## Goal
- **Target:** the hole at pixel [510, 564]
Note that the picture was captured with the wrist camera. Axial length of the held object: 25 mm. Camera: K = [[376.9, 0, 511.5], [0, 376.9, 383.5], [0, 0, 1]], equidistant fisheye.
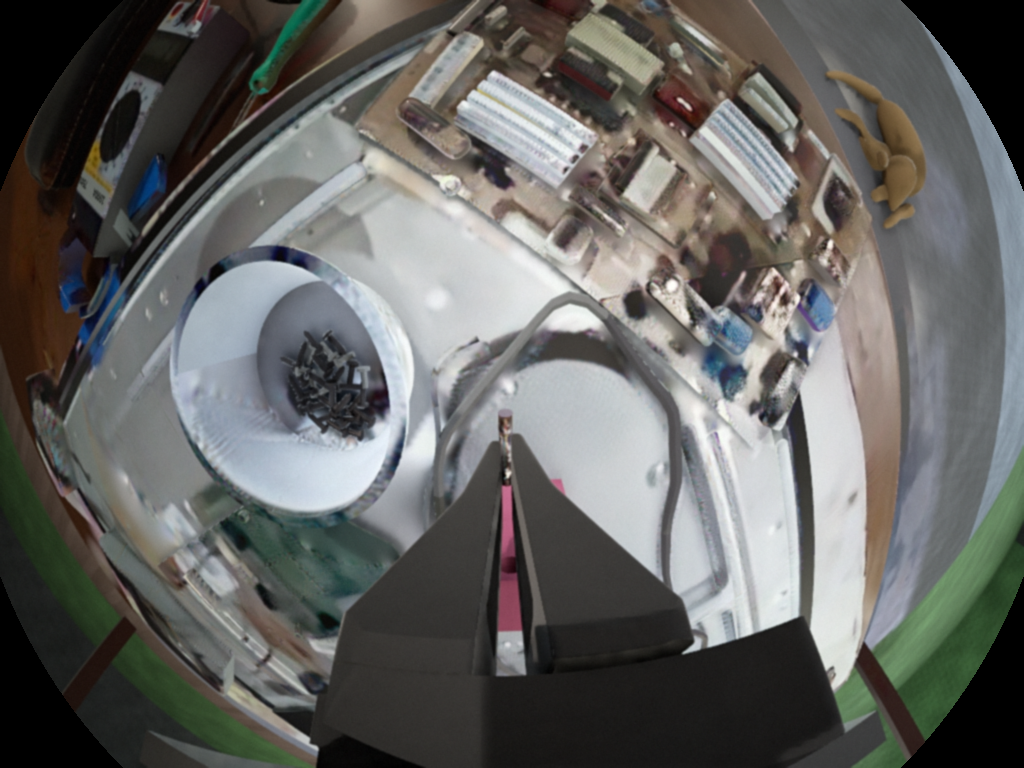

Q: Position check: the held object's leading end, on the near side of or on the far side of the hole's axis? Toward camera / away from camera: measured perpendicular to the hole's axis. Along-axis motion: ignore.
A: Far side
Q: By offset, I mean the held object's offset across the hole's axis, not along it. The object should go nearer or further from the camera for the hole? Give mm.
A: Nearer, 8.0 mm.
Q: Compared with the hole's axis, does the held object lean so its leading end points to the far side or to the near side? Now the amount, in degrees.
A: 9.4 degrees to the far side
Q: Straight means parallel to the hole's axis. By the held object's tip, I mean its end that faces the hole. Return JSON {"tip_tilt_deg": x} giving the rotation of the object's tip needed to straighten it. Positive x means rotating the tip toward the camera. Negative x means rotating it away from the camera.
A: {"tip_tilt_deg": 9.4}
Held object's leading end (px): (506, 481)
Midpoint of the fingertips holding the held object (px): (506, 451)
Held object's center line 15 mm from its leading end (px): (504, 443)
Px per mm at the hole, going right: 3.0
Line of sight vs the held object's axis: 50.6 degrees
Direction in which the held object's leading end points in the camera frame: [0.03, 0.91, 0.42]
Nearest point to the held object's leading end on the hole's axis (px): (507, 495)
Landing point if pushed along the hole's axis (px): (509, 550)
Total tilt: 9.4 degrees
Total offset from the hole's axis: 8.0 mm
